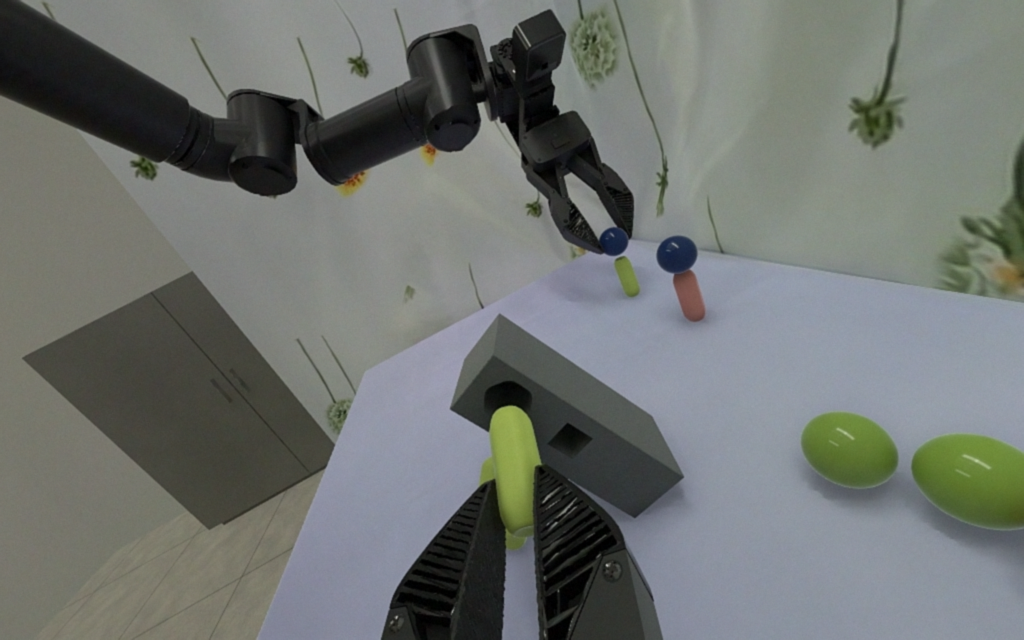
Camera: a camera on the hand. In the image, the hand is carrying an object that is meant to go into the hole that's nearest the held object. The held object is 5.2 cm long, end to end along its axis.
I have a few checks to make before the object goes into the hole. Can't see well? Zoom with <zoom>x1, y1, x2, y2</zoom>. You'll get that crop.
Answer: <zoom>400, 350, 630, 580</zoom>
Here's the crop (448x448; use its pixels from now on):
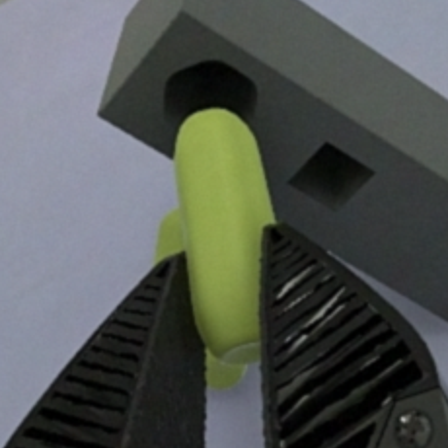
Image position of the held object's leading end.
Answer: (209, 123)
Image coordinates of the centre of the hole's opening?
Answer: (209, 102)
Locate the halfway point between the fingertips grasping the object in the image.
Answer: (233, 247)
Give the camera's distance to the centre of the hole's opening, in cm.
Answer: 19.0 cm
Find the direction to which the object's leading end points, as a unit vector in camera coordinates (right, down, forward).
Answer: [-0.16, -0.67, 0.72]
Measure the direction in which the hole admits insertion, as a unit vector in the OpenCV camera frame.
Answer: [0.02, -0.38, 0.93]
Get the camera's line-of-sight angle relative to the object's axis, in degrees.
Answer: 57°
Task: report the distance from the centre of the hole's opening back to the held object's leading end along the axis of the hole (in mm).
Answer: 8.5 mm
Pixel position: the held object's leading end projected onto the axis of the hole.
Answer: (208, 123)
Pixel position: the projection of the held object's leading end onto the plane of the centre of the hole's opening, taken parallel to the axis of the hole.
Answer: (210, 103)
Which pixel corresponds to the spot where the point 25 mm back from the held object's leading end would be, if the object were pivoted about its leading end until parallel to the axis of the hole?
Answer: (205, 194)
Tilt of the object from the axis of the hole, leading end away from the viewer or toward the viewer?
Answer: Toward
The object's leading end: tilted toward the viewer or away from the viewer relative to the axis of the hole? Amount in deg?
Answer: Toward, 20°
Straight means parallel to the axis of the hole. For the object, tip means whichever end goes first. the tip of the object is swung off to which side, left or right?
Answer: left
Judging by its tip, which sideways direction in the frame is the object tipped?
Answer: Left
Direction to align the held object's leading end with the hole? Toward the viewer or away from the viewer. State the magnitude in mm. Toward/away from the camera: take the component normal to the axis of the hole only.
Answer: 0.0 mm
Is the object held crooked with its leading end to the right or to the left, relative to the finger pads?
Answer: Left
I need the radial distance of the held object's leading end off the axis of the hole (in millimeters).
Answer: 0.2 mm
